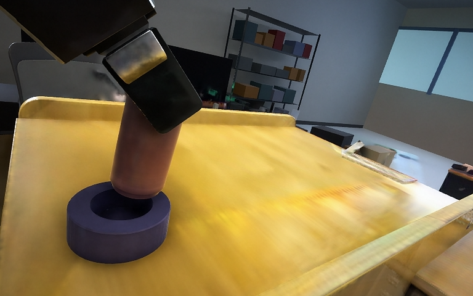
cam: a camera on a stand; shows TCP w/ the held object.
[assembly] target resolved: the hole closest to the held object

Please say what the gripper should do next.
Swing the held object's top 6° to the left and 3° away from the viewer, pivoting on its lower end. Shift the held object 5.8 mm to the left and 9.6 mm toward the viewer. Then push it straight in.
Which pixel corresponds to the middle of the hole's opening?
(122, 202)
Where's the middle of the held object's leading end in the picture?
(136, 186)
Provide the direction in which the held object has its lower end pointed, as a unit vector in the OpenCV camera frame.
[-0.33, 0.89, 0.32]
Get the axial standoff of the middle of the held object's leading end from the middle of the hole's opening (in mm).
4.2
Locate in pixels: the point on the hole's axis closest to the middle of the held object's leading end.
(123, 195)
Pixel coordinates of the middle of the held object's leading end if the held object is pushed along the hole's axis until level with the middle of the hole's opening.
(136, 192)
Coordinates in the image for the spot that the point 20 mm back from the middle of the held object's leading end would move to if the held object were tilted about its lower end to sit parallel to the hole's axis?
(140, 151)
